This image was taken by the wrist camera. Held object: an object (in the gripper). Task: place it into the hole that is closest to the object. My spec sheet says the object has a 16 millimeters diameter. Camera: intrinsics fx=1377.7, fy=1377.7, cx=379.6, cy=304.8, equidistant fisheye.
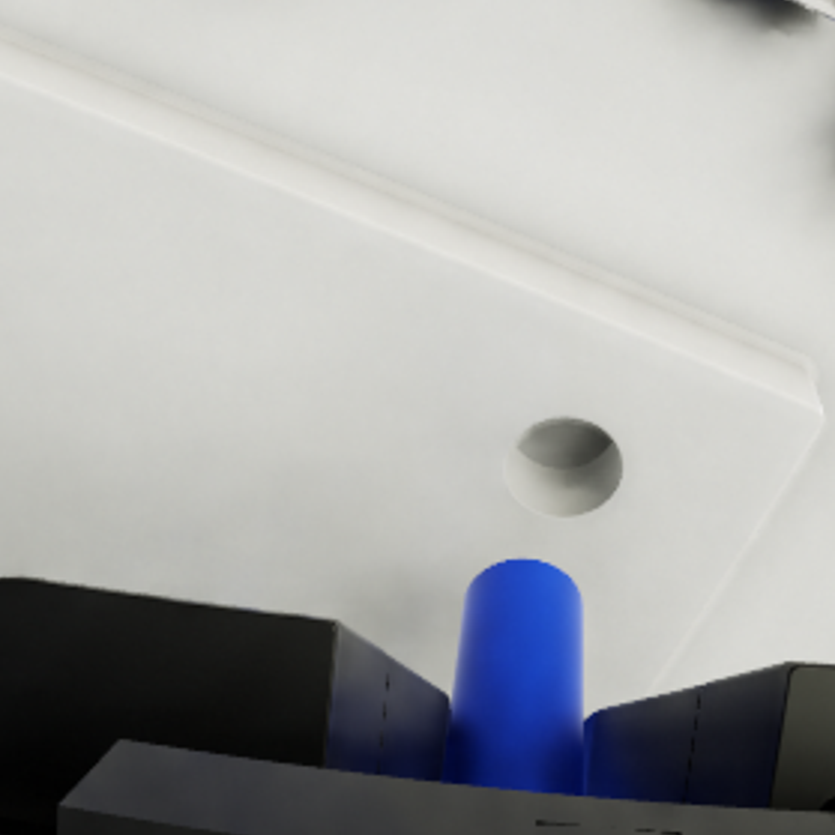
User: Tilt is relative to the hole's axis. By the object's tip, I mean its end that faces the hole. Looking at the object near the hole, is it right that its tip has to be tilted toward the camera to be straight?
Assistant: Yes
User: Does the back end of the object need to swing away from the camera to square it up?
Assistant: Yes
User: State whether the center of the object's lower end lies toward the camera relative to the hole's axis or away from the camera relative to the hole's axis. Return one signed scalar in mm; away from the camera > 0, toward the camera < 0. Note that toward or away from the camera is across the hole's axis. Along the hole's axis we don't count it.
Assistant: +8
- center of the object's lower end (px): (523, 606)
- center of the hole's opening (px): (563, 469)
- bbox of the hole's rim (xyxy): [505, 418, 621, 517]
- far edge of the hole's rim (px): (562, 517)
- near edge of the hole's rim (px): (564, 417)
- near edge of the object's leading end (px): (523, 556)
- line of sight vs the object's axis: 35°
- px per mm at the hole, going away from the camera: 5.9
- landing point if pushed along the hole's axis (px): (526, 516)
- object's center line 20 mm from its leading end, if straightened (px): (519, 704)
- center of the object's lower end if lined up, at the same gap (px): (564, 556)
